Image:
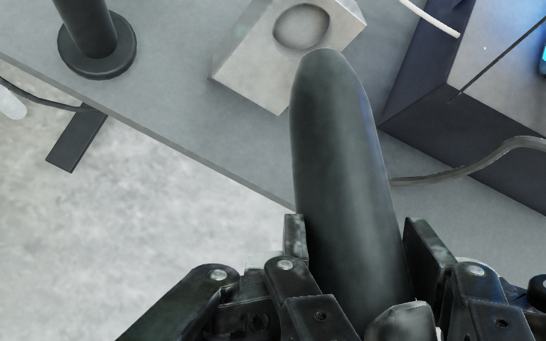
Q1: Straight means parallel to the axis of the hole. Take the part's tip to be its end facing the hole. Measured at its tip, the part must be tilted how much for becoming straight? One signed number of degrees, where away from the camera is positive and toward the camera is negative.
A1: +9°
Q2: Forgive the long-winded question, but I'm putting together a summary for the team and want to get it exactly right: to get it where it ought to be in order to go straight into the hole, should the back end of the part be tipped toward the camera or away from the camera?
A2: Toward
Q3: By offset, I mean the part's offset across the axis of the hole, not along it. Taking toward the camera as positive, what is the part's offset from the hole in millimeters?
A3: -6 mm
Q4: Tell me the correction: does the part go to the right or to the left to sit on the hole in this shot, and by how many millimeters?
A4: To the left, 5 millimeters
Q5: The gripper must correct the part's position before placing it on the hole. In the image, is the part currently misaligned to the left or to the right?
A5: To the right
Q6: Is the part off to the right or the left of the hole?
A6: It's off to the right.
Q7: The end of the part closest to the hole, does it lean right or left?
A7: It leans right.
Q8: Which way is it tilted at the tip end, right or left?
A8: right
